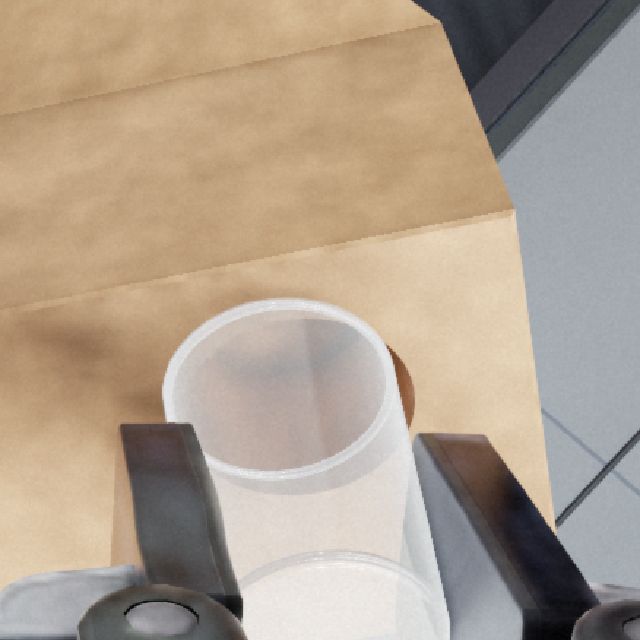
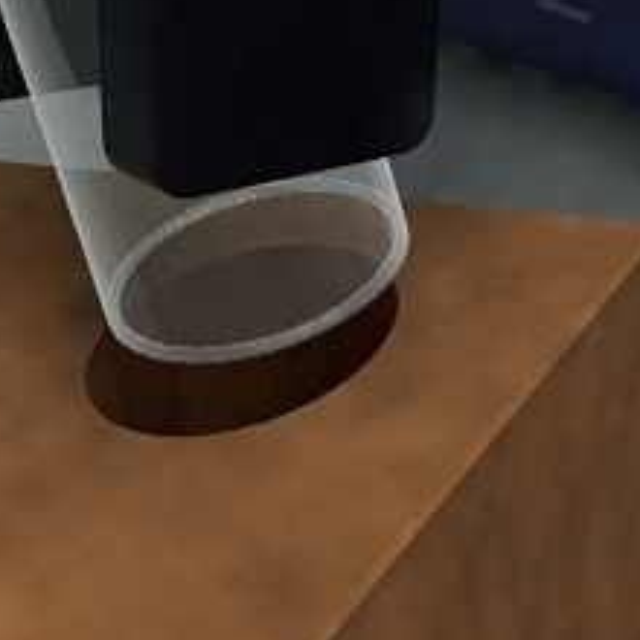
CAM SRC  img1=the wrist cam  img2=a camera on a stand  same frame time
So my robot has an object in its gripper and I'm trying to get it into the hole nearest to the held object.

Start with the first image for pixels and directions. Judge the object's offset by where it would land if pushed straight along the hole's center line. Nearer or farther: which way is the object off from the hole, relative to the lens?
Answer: Nearer

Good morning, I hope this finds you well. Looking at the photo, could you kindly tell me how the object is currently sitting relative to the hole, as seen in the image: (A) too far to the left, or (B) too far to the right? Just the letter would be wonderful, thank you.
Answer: A

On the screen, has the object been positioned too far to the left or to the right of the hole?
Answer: It has been positioned too far to the left.

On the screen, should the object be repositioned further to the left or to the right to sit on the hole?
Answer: It should be repositioned further to the right.
